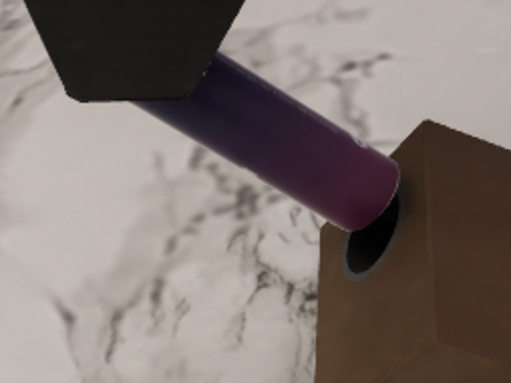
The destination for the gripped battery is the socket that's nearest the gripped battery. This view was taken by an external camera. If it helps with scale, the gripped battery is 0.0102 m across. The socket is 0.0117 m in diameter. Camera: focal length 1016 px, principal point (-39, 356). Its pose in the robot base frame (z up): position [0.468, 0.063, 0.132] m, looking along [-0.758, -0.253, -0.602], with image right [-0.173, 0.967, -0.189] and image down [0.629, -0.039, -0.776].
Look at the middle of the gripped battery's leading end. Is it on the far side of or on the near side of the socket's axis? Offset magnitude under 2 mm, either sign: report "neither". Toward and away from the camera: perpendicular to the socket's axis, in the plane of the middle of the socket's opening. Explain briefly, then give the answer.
Leading end at (372, 198), socket at (372, 231)
Gap along the axis ≈ 3.2 mm
Pushed straight in, it lands at (394, 206)
Its miss has a component of 10.1 px to the near side
Scale that way ≈ 3.44 px/mm
Offset = 10.1 / 3.44 = 2.9 mm
Final answer: near side

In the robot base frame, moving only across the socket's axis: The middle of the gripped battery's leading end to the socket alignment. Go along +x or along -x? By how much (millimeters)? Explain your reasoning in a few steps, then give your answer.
Move toward the bottom of the picture ≈ 3.9 mm, along [0.43, -0.42, -0.80]
Move to the far side ≈ 2.9 mm, along [-0.90, -0.25, -0.36]
x: 3.9 × 0.43 + 2.9 × -0.9 = -0.9 mm
Final answer: 0.9 mm -x

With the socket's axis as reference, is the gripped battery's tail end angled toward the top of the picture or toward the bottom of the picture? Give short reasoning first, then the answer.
Leading end at (372, 198)
20 mm back along its center line: (245, 120)
If it were straight, that would be at (226, 145)
The difference has a component of 29.2 px toward the top of the picture
At about 8.51 px/mm, that's 29.2 / 8.51 = 3.4 mm
Its tail end leans asin(3.4 / 20) = 10° that way, so its leading end points toward the bottom of the picture
Final answer: up

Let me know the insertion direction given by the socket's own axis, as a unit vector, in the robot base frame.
[-0.05, 0.87, -0.48]

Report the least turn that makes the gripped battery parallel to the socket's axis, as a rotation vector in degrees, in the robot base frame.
[11, 0, -1]

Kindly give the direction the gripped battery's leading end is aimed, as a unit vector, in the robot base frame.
[-0.07, 0.76, -0.65]

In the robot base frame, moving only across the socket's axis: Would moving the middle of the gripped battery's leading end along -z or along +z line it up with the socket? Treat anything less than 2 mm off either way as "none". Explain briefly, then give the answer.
Move toward the bottom of the picture ≈ 3.9 mm, along [0.43, -0.42, -0.80]
Move to the far side ≈ 2.9 mm, along [-0.90, -0.25, -0.36]
z: 3.9 × -0.8 + 2.9 × -0.36 = -4.2 mm
Final answer: -z

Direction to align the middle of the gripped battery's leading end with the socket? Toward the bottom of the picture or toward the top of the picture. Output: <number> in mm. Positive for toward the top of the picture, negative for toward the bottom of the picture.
-3.9

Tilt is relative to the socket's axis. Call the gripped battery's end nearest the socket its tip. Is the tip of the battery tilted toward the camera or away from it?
away

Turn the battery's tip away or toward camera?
toward

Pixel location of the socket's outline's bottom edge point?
(353, 272)

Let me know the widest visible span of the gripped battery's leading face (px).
86

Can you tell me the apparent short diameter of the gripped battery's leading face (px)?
41

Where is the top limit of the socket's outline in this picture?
(391, 188)

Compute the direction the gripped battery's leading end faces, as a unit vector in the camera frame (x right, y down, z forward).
[0.87, 0.43, 0.25]

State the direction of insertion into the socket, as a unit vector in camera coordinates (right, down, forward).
[0.95, 0.31, 0.11]
